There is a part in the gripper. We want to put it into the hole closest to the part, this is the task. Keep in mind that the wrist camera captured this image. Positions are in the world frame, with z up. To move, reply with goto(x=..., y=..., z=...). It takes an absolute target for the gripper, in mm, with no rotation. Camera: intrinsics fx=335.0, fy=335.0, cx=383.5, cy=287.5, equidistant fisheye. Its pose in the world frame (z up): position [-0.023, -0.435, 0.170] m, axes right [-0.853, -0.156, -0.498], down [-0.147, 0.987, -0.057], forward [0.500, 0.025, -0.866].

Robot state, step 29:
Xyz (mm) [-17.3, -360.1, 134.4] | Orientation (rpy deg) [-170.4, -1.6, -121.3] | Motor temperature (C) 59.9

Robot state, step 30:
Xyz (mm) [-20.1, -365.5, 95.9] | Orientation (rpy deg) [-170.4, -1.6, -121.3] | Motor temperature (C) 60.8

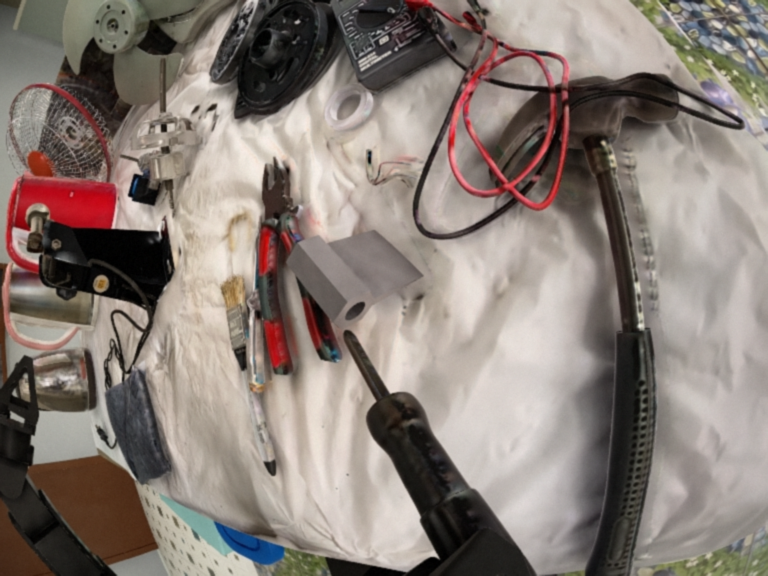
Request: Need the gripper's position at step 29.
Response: [-17.3, -360.1, 134.4]
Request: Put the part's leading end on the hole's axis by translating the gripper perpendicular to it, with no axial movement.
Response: goto(x=-24.4, y=-372.1, z=90.5)
